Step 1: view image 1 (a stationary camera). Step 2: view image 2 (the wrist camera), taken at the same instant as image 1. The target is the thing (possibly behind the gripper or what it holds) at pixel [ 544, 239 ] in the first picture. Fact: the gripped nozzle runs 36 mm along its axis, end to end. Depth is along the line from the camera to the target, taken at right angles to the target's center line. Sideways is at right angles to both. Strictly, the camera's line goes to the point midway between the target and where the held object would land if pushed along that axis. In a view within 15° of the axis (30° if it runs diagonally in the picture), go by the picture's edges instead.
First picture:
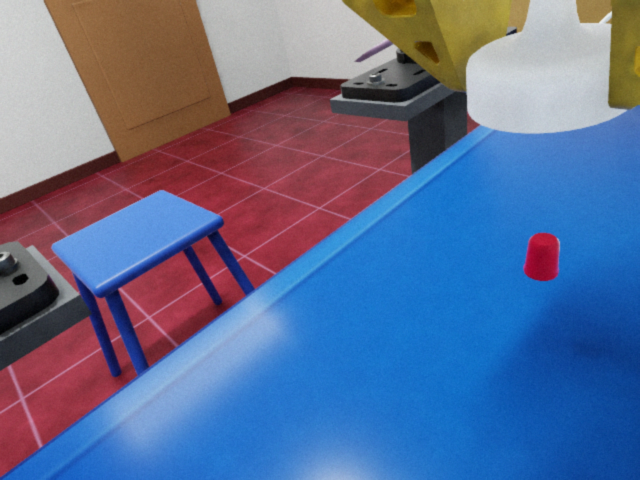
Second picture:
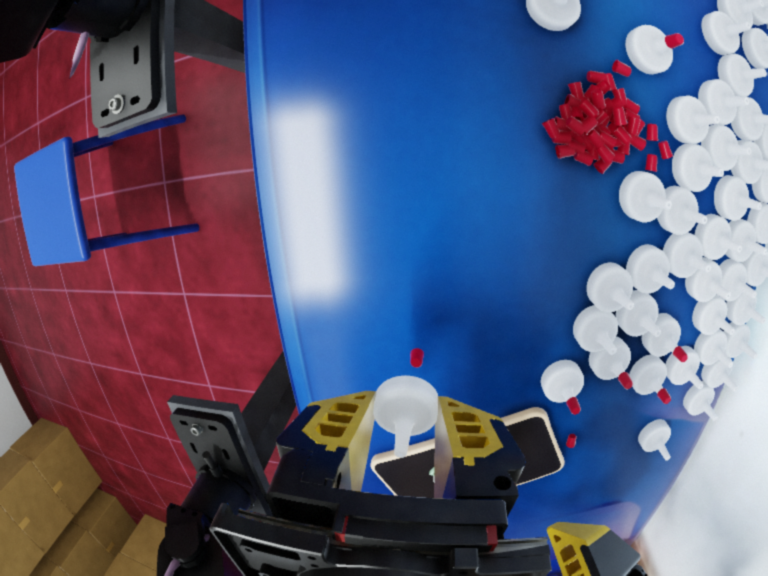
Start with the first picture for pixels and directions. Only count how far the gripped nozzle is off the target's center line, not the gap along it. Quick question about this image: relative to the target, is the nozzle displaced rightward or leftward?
It's displaced leftward.

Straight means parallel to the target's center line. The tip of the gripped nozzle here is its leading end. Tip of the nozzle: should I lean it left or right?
Left.

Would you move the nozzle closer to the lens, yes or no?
Yes

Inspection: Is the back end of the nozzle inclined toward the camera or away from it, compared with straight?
The back end is inclined 3° toward the camera.
